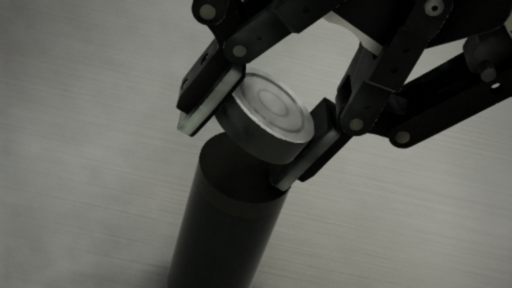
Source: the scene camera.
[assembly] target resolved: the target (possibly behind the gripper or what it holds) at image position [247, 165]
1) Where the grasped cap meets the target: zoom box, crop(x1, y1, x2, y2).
crop(150, 20, 380, 250)
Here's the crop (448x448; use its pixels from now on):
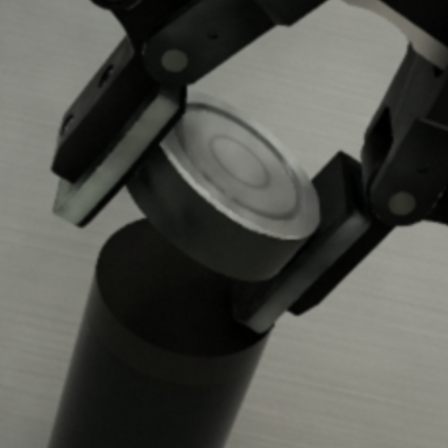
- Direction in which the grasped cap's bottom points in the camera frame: [-0.57, 0.67, 0.47]
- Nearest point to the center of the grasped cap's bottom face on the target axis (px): (215, 204)
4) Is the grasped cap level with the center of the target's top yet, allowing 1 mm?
No
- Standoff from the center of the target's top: 24 mm
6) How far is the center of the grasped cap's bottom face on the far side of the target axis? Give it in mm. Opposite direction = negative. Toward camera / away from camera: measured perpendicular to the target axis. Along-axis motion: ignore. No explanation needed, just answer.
-1
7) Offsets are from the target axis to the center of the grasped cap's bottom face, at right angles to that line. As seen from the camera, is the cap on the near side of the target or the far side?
near
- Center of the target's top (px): (189, 283)
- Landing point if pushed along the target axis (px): (177, 284)
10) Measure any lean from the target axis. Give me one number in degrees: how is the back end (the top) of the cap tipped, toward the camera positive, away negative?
-14°
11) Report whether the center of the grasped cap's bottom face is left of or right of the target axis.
Left
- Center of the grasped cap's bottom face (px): (203, 205)
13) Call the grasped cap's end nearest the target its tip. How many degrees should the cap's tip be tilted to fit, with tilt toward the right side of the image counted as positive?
19°
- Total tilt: 24°
